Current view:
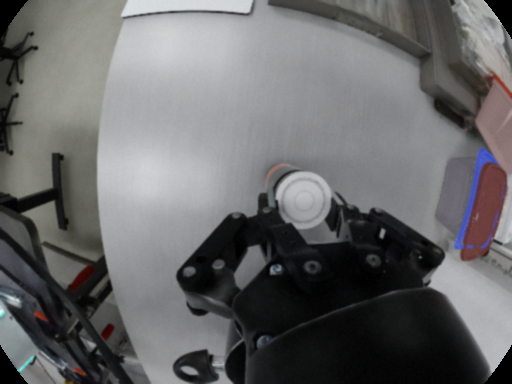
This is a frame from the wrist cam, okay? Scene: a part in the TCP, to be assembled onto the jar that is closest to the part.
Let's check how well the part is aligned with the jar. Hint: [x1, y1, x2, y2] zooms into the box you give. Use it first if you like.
[260, 140, 360, 240]
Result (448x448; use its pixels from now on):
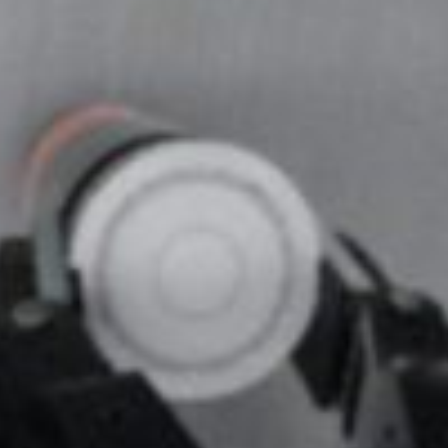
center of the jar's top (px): [168, 247]
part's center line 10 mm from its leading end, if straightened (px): [199, 275]
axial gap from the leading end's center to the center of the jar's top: 9.9 mm
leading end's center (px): [183, 260]
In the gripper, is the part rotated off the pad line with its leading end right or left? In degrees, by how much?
right, 1°
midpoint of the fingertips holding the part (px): [164, 249]
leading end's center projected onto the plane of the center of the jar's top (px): [169, 246]
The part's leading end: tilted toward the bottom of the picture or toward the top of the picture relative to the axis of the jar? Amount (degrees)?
down, 4°
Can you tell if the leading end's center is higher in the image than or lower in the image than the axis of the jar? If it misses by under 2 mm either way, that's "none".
none
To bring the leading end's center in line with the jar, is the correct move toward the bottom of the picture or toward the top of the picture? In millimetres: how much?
down, 0.2 mm
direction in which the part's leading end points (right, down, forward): [0.02, -0.14, 0.99]
